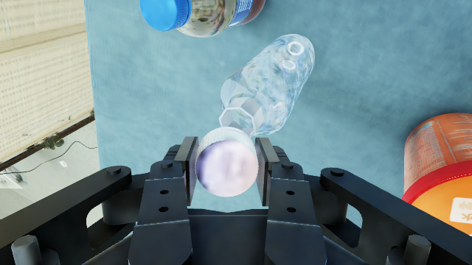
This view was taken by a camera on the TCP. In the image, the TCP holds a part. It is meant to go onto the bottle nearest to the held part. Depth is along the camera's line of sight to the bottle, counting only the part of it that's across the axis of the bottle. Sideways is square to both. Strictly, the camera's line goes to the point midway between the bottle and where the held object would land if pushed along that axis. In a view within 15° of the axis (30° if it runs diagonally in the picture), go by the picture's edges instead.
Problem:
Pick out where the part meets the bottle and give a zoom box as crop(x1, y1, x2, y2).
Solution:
crop(160, 50, 310, 200)
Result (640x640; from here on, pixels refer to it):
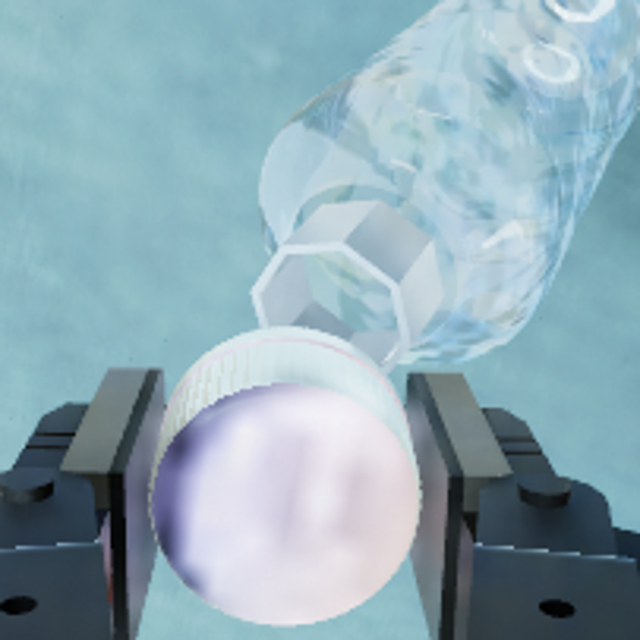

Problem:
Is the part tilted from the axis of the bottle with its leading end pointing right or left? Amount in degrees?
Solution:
Left, 12°

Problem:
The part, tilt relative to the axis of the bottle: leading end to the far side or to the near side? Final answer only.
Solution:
Far side
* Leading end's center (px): (285, 444)
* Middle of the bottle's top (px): (329, 317)
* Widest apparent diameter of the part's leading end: 248 px
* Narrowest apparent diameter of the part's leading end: 228 px
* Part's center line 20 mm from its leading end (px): (285, 509)
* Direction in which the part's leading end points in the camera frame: [-0.03, -0.30, 0.95]
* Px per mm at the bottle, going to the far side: 5.2
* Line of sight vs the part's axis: 22°
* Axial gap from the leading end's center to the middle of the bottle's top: 33.2 mm
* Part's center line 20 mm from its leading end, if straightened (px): (217, 536)
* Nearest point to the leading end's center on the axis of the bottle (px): (236, 432)
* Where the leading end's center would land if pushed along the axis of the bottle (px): (372, 327)
